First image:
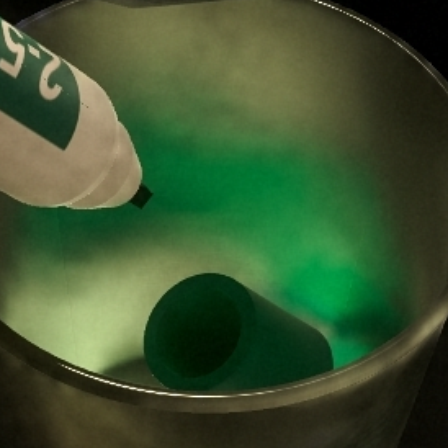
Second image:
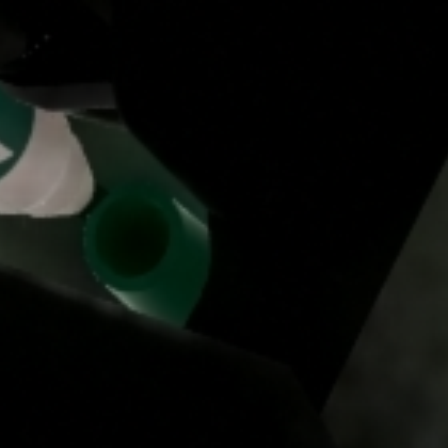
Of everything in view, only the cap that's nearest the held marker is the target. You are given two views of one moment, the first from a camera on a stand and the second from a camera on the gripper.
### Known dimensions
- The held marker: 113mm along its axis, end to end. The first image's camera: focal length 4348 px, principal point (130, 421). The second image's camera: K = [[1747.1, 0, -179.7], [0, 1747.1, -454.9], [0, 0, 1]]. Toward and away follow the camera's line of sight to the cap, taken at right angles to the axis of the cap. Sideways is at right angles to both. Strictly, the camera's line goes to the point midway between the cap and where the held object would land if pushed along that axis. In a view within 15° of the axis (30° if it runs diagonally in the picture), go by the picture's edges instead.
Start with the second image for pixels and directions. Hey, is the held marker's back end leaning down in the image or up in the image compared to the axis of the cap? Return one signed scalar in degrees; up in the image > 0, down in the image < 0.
-0.6

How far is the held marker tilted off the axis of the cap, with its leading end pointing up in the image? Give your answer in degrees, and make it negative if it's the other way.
0.6
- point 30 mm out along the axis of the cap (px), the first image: (83, 250)
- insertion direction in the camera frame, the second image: [0.53, 0.59, 0.61]
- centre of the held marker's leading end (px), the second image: (96, 200)

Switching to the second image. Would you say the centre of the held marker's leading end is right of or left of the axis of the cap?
right

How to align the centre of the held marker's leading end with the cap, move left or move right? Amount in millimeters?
left, 7 mm
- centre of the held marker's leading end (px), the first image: (139, 192)
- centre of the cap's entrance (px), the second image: (131, 235)
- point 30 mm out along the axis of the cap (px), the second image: (43, 161)
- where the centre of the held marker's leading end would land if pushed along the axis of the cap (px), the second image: (181, 271)

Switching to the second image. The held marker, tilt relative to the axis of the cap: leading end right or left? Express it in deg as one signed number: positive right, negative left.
3.5

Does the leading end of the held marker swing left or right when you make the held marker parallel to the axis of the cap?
left
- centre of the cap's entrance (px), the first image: (198, 332)
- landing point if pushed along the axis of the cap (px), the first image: (248, 274)

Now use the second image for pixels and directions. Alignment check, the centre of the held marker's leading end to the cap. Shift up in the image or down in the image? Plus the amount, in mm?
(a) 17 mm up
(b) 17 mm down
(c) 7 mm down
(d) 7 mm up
d
